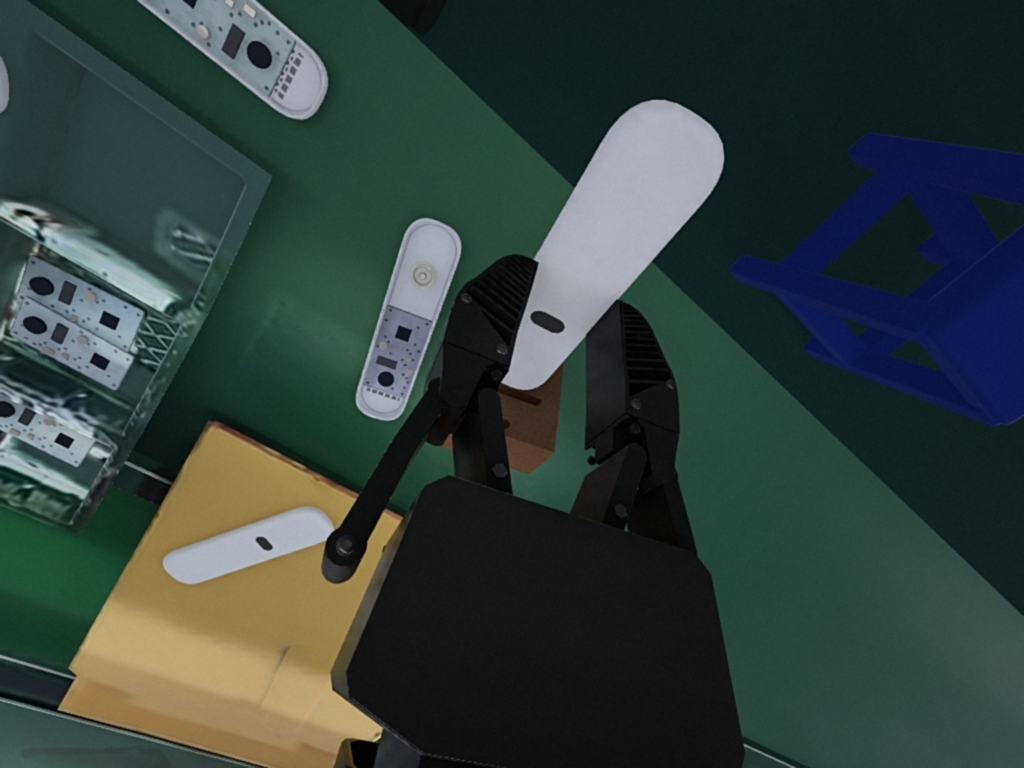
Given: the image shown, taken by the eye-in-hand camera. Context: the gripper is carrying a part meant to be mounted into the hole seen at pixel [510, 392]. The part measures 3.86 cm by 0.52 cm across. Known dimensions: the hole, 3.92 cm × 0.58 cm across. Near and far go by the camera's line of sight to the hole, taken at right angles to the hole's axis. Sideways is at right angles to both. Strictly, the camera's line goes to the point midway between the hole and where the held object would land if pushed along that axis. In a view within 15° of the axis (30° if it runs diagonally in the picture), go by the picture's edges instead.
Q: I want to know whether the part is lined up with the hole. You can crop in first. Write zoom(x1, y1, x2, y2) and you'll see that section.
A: zoom(390, 120, 690, 420)
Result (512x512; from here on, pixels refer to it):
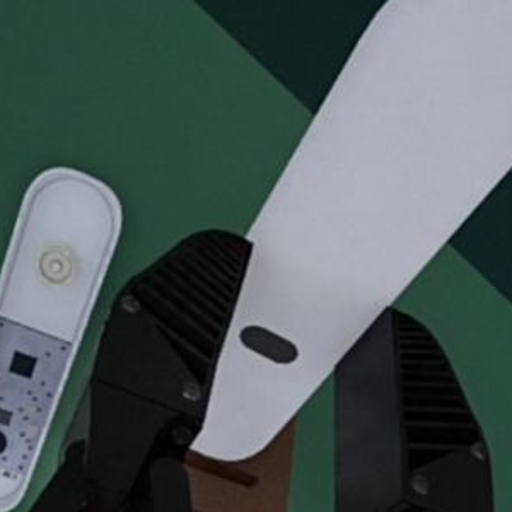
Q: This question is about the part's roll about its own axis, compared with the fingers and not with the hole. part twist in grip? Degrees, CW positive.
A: +5.6°
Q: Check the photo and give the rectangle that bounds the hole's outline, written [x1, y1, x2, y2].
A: [152, 438, 259, 487]
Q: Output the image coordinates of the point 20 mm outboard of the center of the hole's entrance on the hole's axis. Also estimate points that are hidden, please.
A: (229, 434)
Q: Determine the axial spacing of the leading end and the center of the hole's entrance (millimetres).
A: 3.9
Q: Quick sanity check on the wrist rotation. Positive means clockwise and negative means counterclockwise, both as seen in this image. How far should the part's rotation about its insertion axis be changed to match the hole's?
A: -6.4°
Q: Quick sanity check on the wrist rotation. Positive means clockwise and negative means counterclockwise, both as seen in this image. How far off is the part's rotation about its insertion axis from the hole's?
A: 6.4°
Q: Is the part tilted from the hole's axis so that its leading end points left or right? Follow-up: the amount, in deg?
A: 0.4° left
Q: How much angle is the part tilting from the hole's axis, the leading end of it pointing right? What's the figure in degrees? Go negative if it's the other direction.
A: -0.4
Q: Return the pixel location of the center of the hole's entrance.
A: (206, 465)
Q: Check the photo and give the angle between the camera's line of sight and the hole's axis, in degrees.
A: 37.5
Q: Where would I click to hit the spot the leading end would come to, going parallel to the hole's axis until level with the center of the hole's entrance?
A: (188, 451)
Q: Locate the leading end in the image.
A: (192, 446)
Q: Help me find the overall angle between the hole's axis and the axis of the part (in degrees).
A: 0.5
